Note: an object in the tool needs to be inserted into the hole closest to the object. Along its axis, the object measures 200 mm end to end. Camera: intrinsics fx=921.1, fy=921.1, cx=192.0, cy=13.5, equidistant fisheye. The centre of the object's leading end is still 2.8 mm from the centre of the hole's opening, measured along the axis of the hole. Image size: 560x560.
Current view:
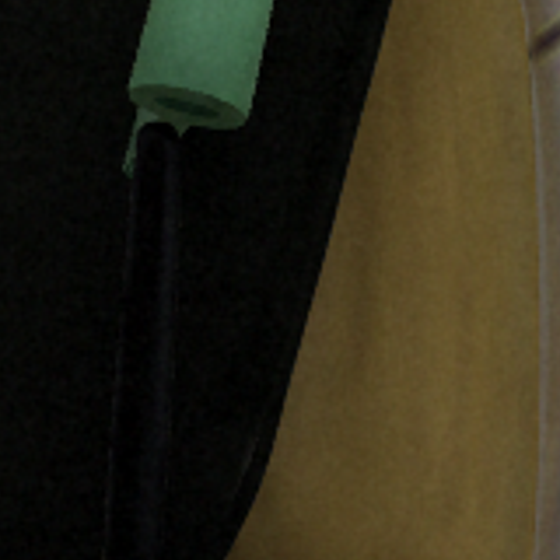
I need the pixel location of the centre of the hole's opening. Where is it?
(187, 107)

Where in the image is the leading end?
(159, 121)

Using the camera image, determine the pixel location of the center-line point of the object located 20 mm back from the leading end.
(145, 306)

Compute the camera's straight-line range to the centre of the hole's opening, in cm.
10.0 cm

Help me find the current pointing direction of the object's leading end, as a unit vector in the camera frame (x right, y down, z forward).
[0.07, -0.99, 0.10]

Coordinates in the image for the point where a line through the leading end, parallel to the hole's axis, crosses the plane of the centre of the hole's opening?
(165, 96)

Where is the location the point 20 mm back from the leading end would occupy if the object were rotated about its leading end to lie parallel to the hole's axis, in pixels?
(113, 305)

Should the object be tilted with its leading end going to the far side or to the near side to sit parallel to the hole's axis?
Far side

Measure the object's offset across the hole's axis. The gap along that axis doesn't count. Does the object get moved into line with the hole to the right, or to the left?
right
